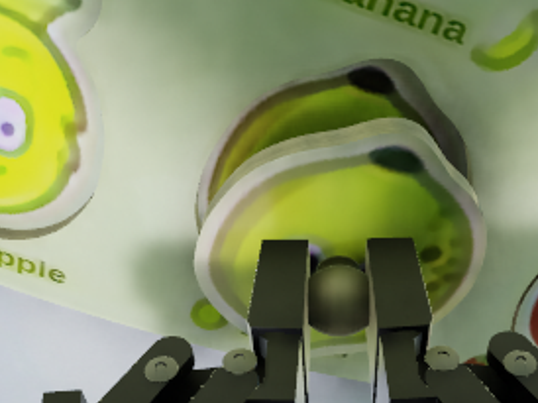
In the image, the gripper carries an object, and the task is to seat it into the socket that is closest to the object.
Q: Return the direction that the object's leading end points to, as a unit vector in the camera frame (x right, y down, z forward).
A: [-0.01, -0.58, 0.81]

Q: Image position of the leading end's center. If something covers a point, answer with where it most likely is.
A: (339, 252)

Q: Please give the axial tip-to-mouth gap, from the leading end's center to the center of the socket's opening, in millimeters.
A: 8.1 mm

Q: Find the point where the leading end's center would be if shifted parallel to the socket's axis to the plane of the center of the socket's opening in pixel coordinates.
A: (336, 225)

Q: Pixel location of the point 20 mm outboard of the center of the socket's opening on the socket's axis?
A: (345, 282)

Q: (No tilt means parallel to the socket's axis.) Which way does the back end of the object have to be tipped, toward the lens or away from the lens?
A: Toward the lens

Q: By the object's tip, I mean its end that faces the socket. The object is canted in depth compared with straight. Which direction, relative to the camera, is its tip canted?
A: Toward the camera

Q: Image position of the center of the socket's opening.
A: (336, 210)

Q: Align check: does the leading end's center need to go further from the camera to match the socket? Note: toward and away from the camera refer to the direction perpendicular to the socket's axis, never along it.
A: No

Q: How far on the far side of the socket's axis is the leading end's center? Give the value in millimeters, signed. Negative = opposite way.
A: 3.2

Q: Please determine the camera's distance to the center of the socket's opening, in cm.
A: 10.9 cm

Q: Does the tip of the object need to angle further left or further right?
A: Further left

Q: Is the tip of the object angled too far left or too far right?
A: Too far right
